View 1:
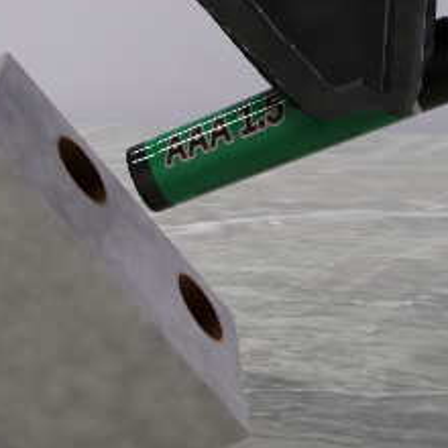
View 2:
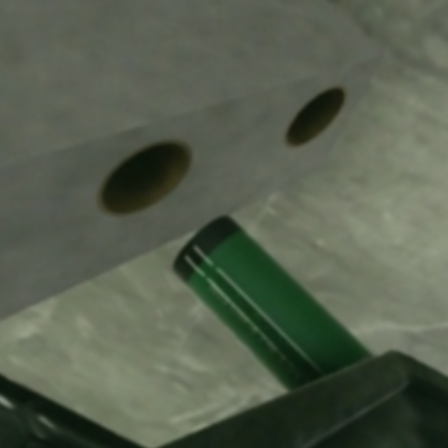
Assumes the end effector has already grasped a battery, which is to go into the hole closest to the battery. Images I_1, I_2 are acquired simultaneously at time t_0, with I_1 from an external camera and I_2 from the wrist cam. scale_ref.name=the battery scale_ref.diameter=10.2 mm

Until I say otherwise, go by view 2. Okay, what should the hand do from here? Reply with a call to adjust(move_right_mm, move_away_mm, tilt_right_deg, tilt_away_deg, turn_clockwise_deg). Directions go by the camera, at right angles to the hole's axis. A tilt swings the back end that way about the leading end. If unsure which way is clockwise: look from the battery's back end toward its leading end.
adjust(-0.5, -7.2, -8, -6, 0)
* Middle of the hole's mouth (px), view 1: (82, 169)
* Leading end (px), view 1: (138, 181)
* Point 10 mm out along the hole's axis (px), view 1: (137, 134)
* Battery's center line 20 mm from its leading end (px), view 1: (277, 126)
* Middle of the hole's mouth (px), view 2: (147, 179)
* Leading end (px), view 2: (198, 241)
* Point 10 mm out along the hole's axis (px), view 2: (193, 241)
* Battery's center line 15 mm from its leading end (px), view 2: (283, 325)
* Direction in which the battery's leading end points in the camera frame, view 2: [-0.72, -0.66, 0.22]
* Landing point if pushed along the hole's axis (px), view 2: (166, 199)
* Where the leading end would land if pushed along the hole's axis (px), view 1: (96, 207)
